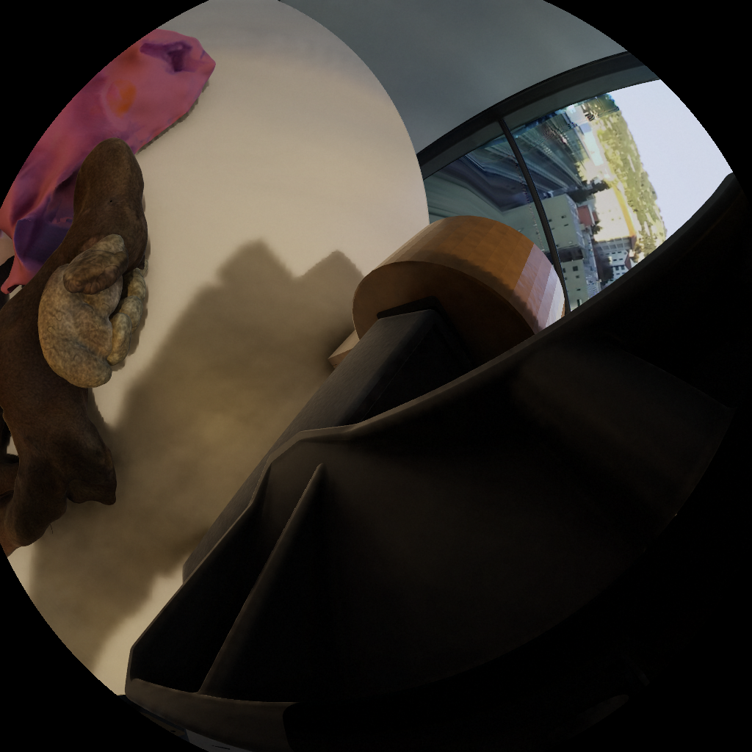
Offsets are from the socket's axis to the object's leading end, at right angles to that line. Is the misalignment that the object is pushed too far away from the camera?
No
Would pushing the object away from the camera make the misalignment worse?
No
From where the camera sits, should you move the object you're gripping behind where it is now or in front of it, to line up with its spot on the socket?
Behind
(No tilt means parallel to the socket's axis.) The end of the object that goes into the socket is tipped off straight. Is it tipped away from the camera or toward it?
toward
